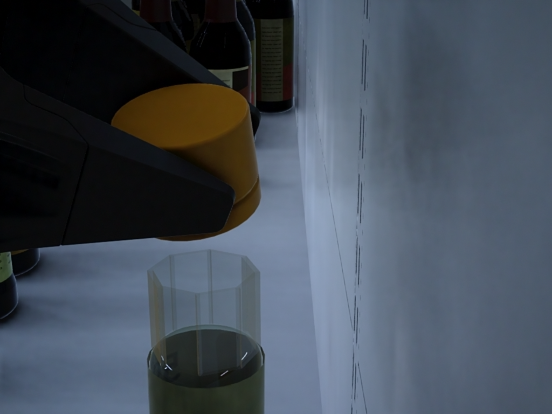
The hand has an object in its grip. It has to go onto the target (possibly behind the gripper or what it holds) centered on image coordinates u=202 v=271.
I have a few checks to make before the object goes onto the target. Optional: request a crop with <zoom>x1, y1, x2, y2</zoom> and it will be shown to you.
<zoom>100, 60, 370, 330</zoom>
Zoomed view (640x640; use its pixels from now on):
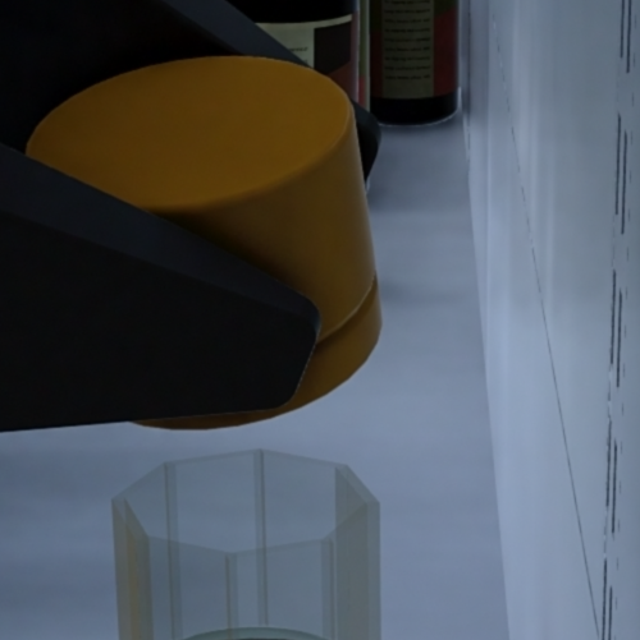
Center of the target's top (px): (243, 501)
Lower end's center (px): (224, 341)
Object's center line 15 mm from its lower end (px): (201, 217)
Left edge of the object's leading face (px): (62, 362)
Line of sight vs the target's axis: 66°
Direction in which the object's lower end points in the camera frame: [0.10, 0.84, 0.54]
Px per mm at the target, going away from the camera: 3.8
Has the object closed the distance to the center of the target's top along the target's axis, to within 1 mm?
No
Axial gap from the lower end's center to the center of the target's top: 17.3 mm
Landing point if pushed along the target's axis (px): (229, 491)
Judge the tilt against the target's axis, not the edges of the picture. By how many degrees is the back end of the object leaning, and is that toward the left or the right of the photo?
7°, toward the left.
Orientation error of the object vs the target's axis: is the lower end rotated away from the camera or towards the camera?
Away
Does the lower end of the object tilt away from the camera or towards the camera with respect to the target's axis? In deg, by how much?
12° away
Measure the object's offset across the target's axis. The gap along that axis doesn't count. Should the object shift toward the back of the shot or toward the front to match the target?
Toward the front
